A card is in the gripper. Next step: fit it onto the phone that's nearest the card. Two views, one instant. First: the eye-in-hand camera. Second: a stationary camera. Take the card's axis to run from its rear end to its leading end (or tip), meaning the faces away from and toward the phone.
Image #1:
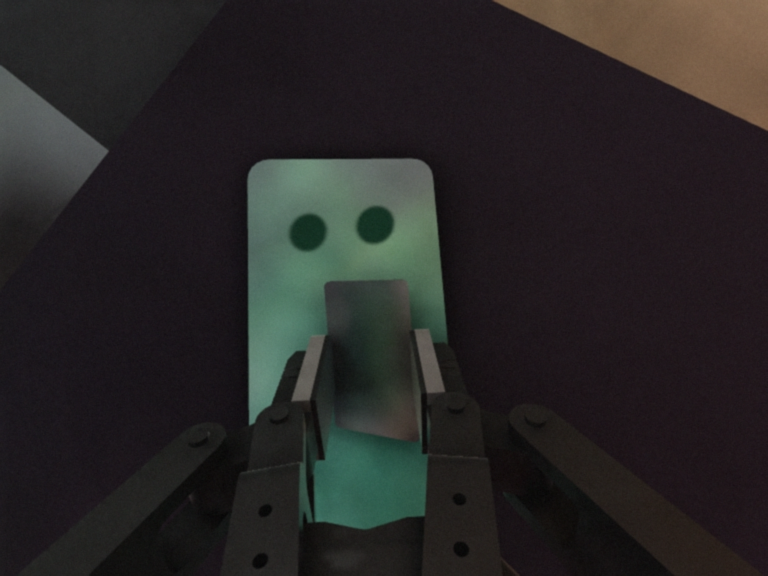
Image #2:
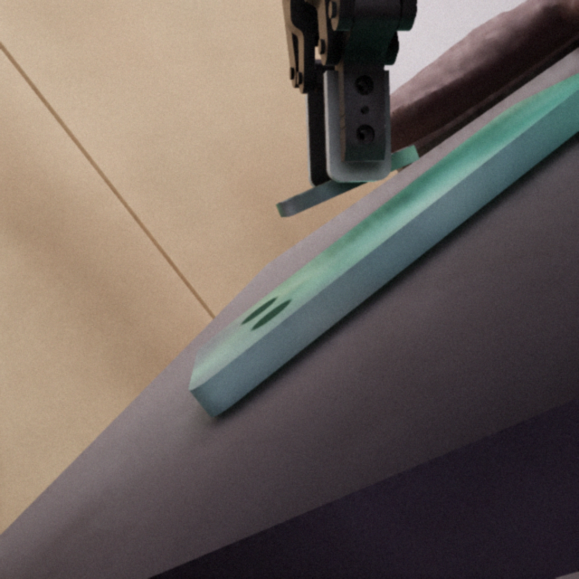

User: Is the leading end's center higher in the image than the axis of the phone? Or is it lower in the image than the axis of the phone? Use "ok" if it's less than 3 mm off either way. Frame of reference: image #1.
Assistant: ok
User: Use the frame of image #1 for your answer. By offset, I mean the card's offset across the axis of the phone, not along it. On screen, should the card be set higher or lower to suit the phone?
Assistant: higher
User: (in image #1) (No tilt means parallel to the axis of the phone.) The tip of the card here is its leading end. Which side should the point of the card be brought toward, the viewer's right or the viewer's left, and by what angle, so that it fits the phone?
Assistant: The viewer's left, 2°
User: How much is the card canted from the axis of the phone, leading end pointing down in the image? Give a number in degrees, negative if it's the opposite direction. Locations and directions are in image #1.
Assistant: -13
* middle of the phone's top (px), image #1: (349, 356)
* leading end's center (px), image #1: (372, 359)
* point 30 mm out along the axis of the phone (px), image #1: (343, 354)
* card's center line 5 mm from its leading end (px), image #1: (372, 362)
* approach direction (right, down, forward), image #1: [-0.02, 0.18, 0.98]
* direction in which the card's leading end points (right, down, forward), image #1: [0.01, -0.05, 1.00]
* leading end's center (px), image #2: (354, 186)
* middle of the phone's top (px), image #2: (381, 221)
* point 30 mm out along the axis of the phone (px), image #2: (332, 154)
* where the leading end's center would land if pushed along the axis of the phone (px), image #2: (378, 219)
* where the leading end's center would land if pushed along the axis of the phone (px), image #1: (373, 359)
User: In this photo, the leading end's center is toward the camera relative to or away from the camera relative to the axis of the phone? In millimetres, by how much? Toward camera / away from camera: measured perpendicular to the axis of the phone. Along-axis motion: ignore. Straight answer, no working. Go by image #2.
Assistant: away, 10 mm
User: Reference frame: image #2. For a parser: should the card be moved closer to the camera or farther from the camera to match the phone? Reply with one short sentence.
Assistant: It should be moved closer to the camera.
